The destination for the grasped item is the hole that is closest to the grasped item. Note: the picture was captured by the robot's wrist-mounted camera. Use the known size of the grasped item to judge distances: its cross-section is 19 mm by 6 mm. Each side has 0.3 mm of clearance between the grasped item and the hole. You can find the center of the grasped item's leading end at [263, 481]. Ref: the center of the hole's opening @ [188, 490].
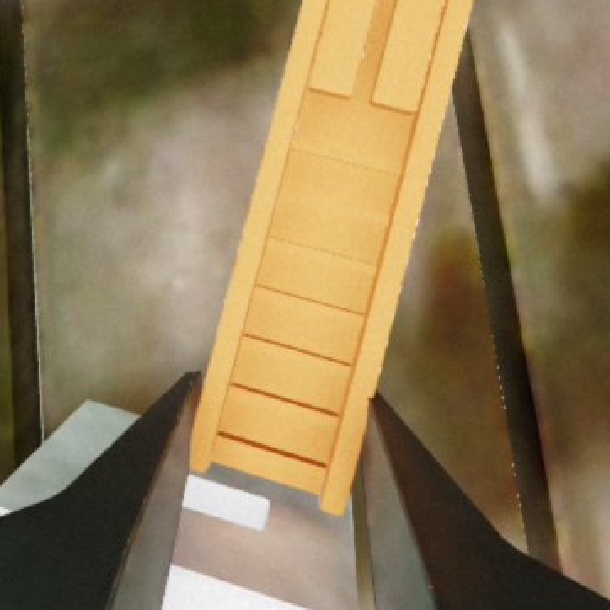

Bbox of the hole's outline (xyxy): [101, 453, 270, 532]
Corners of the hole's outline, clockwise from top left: [120, 453], [270, 500], [264, 532], [101, 480]
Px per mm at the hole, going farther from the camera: 4.8
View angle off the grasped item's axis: 66°
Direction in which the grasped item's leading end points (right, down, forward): [-0.25, 0.97, -0.03]
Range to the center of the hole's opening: 8.4 cm
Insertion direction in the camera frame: [-0.22, 0.97, 0.05]
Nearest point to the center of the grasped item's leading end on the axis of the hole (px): [195, 460]
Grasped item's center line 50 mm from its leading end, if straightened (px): [361, 63]
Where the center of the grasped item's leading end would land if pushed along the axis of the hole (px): [255, 512]
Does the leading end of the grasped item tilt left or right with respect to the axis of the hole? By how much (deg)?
Left, 1°
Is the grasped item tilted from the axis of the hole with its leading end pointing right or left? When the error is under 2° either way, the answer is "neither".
neither
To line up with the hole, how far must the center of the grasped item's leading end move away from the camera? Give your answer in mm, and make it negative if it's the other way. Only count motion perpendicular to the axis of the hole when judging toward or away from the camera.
1
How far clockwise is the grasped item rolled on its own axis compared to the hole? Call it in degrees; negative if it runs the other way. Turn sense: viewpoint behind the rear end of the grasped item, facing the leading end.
-2
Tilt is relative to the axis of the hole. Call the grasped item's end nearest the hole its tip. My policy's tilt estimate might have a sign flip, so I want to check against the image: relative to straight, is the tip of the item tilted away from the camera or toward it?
The tip is tilted toward the camera.
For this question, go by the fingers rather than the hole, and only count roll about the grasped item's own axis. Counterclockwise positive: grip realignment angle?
+2°
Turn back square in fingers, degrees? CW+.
-2°
